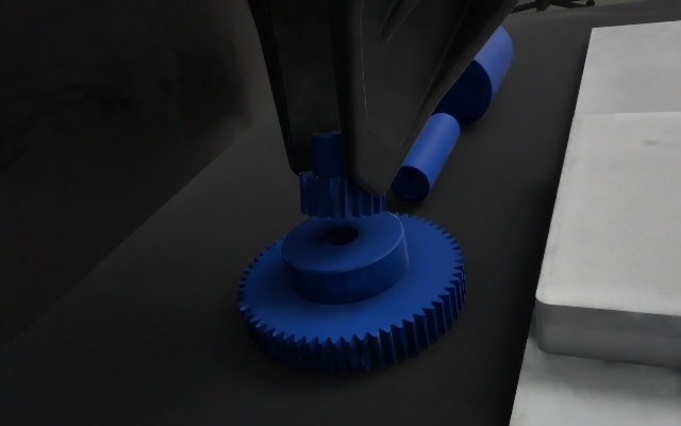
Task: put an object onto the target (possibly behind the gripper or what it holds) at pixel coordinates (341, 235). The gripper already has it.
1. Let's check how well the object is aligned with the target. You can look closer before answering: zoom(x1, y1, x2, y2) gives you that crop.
zoom(210, 60, 470, 320)
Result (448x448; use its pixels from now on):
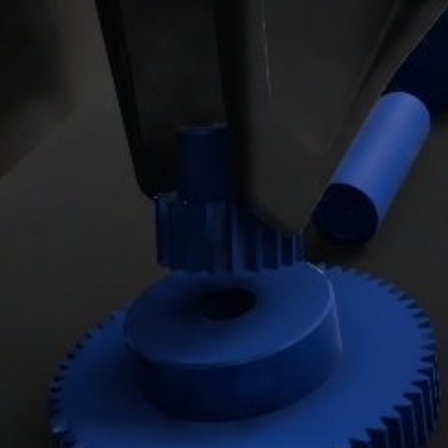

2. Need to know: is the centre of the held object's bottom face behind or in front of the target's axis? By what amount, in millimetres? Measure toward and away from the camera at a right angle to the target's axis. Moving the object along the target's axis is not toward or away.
0.2 mm behind

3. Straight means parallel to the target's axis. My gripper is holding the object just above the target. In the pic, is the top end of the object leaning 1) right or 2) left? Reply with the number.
1

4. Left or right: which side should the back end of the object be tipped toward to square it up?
Left

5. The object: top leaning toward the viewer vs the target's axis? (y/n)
no

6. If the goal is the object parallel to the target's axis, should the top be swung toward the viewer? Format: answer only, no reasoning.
yes
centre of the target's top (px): (226,304)
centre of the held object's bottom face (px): (230,260)
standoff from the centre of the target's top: 7.4 mm
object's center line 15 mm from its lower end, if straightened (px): (212,171)
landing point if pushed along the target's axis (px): (238,301)
